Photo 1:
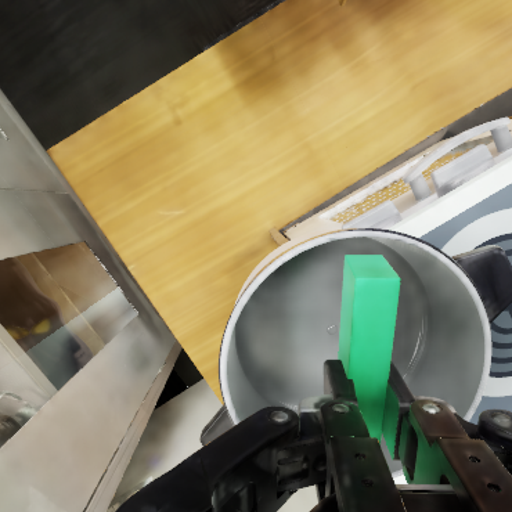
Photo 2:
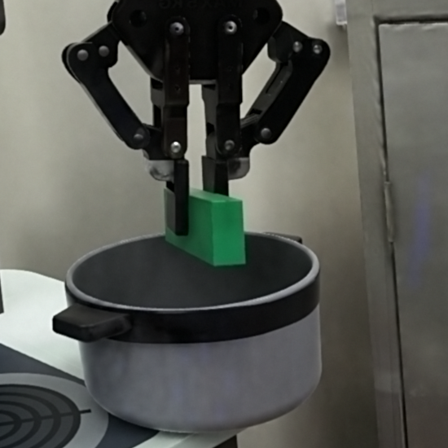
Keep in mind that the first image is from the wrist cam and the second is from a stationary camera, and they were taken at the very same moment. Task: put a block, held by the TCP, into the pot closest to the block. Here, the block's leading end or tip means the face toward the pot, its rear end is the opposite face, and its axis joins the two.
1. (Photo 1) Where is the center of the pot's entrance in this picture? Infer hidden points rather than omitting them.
(359, 369)
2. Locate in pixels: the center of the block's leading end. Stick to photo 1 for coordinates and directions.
(354, 357)
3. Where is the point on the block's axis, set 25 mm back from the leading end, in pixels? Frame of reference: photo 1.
(365, 390)
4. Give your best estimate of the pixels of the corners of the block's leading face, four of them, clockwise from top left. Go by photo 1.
(344, 254), (382, 254), (363, 442), (332, 441)
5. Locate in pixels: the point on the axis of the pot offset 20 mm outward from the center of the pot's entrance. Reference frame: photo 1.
(372, 388)
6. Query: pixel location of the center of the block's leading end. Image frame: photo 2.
(201, 251)
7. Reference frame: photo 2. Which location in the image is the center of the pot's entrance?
(188, 264)
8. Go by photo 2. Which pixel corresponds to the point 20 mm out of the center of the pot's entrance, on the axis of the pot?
(184, 225)
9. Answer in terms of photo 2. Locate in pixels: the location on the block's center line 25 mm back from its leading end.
(198, 200)
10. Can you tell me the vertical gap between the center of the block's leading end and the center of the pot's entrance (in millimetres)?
8.6 mm
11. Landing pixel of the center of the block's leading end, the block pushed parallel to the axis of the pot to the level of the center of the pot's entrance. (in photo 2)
(203, 268)
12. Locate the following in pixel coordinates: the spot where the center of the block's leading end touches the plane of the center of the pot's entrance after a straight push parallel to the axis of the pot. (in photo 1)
(349, 350)
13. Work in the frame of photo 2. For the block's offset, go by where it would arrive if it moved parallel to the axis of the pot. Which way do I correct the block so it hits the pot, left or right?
left
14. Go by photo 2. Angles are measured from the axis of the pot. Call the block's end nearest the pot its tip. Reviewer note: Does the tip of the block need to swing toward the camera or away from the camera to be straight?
The tip needs to swing 9° away from the camera.
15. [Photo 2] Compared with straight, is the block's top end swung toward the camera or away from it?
The top end is swung away from the camera.
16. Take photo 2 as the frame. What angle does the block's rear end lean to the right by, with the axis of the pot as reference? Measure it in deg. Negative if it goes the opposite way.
3
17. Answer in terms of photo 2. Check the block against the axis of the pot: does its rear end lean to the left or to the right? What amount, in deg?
Right, 3°
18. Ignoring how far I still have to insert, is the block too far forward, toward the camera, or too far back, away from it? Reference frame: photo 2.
It's too far forward.
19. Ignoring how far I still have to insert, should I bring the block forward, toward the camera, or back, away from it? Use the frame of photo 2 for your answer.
I should bring it back.
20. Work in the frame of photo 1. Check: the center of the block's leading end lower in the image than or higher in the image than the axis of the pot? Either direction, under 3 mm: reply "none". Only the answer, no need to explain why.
Higher
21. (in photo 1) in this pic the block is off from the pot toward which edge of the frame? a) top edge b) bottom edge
a
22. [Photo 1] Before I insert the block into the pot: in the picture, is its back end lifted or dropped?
Dropped
